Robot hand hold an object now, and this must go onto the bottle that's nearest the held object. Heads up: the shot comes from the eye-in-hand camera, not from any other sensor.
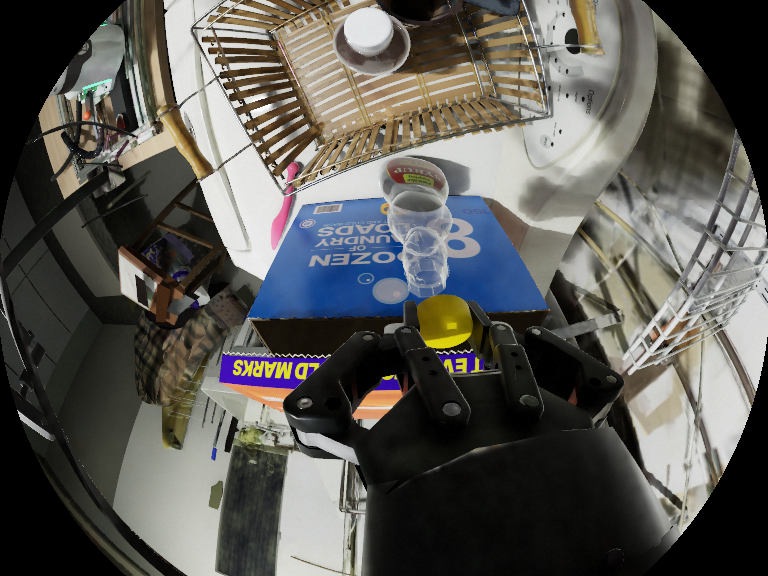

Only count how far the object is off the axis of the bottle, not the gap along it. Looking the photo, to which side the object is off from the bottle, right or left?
Right
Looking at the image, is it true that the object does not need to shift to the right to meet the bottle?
Yes
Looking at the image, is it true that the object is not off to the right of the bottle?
No
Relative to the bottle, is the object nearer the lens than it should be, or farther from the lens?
Nearer
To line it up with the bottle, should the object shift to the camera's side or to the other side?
the other side
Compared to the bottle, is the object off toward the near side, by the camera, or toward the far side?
Toward the near side, 8.5 mm.
